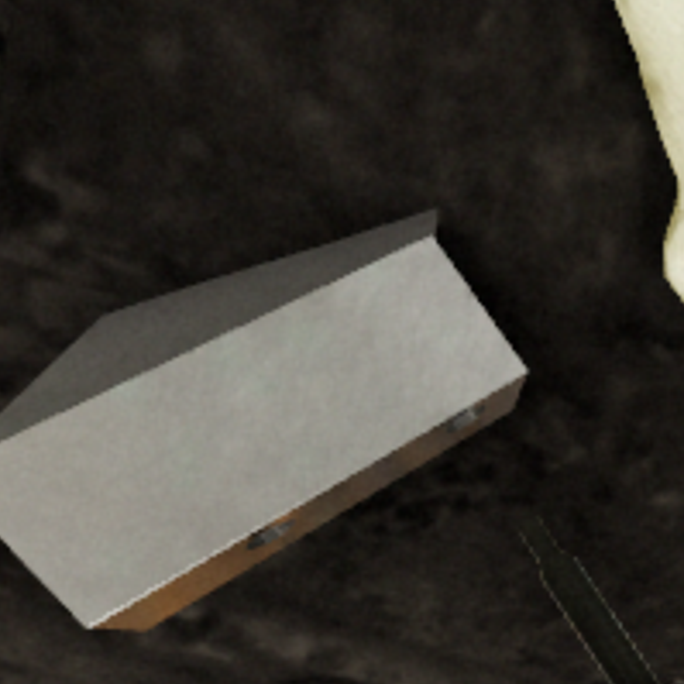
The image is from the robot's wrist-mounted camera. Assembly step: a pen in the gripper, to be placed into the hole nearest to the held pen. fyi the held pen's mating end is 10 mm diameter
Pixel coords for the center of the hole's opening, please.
(466, 419)
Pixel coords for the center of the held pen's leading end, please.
(527, 523)
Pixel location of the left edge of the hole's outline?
(446, 432)
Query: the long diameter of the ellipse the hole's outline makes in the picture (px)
47 px
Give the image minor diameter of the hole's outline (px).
10 px
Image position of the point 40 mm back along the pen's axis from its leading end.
(618, 658)
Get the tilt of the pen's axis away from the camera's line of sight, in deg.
78°
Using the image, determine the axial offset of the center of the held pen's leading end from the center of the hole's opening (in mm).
27.1 mm
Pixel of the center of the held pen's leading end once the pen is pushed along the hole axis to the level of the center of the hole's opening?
(456, 428)
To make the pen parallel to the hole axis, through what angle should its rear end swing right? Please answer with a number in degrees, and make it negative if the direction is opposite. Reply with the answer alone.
3
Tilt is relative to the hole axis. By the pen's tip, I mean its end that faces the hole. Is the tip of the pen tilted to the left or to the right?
The tip is tilted to the right.
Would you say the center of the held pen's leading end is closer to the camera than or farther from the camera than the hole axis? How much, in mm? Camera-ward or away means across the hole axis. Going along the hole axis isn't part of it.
Unclear from this view: probably between 3.0 mm closer and 12.0 mm farther. A closer look or another angle would help.
